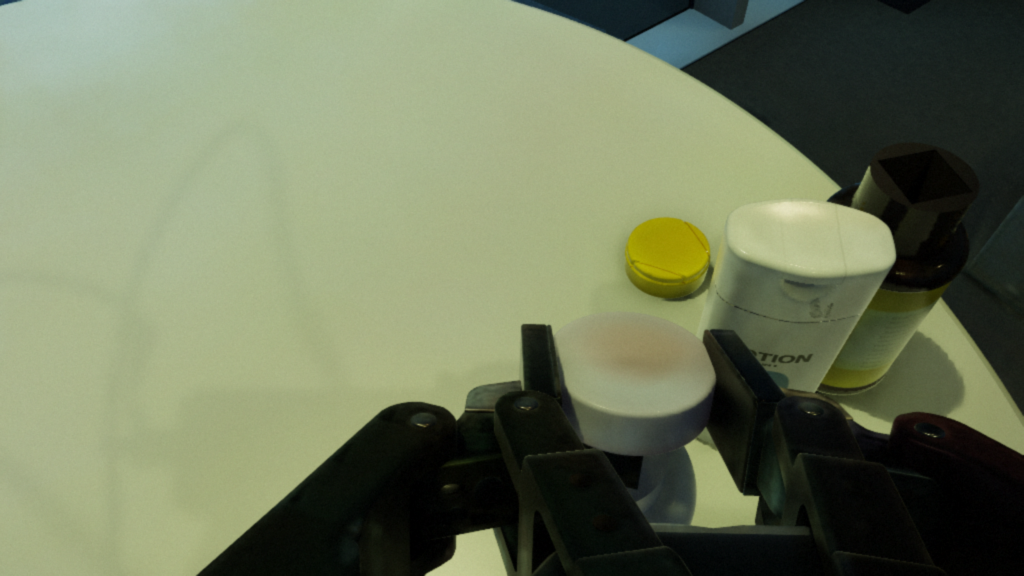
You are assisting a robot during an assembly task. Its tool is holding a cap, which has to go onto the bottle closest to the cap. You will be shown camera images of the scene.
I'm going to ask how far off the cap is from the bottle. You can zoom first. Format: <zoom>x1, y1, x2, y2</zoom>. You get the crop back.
<zoom>540, 210, 850, 520</zoom>
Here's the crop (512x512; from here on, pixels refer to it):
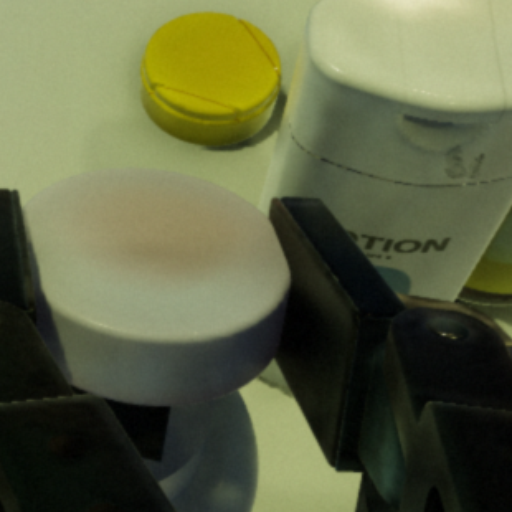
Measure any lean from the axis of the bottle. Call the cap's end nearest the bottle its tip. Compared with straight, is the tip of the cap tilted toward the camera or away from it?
The tip is tilted 21.0° toward the camera.
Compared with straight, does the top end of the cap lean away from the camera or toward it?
away
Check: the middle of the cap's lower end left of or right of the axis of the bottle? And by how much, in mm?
3.5 mm right
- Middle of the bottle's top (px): [108, 387]
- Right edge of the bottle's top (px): [214, 405]
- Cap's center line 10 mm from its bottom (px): [147, 255]
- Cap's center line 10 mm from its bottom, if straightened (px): [146, 274]
